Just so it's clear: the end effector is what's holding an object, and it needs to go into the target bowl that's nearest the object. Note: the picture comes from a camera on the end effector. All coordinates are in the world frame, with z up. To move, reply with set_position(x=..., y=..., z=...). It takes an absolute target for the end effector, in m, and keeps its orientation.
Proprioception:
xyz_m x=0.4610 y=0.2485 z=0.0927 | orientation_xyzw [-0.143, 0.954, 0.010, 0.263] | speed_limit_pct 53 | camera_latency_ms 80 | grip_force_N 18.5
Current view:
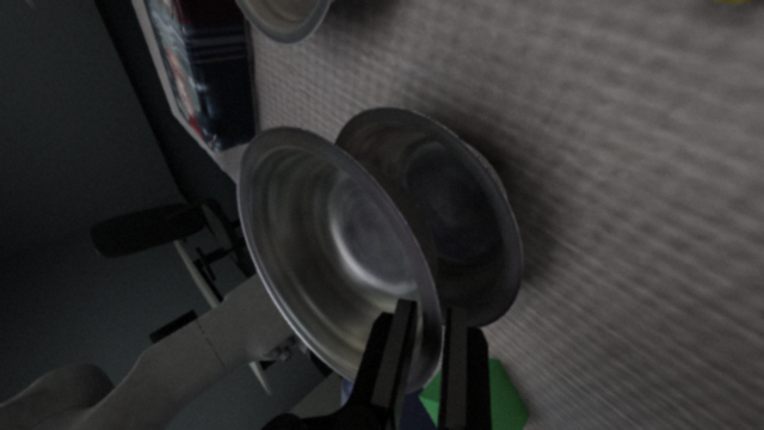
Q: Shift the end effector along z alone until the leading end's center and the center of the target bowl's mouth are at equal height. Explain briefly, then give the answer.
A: Now at x=0.4610 y=0.2485 z=0.0927
Move by x=0.0000 y=0.0000 z=-0.0112
x: 0.4610 + 0.0000 = 0.4610
y: 0.2485 + 0.0000 = 0.2485
z: 0.0927 - 0.0112 = 0.0815
=> set_position(x=0.4610, y=0.2485, z=0.0815)
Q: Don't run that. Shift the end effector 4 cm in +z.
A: set_position(x=0.4610, y=0.2485, z=0.1327)
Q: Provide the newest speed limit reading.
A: 53%
